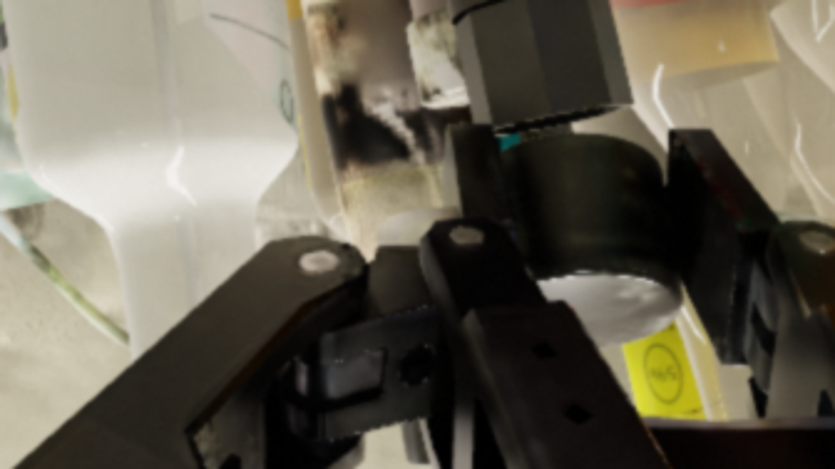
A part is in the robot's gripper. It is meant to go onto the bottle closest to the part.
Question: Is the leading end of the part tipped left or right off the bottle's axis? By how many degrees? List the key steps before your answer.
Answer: Leading end at (567, 182)
20 mm back along its center line: (581, 289)
If it were straight, that would be at (593, 296)
The difference has a component of 10.1 px left
At about 5.93 px/mm, that's 10.1 / 5.93 = 1.7 mm
Its tail end leans asin(1.7 / 20) = 5° that way, so its leading end points right
Answer: Right, 5°
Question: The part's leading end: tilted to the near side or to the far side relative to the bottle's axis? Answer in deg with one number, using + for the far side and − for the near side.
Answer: 28
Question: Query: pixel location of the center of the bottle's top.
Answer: (554, 121)
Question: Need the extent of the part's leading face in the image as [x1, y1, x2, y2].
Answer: [475, 131, 662, 225]
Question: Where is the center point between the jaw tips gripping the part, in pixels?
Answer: (574, 180)
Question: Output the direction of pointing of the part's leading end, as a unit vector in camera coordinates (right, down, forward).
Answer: [-0.01, -0.77, 0.64]
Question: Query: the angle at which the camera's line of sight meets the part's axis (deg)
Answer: 61°
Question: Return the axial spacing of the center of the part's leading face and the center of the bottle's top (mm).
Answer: 10.9 mm
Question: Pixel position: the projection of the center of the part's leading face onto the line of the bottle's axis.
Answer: (567, 181)
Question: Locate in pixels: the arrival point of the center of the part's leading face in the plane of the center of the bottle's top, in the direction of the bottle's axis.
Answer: (554, 122)
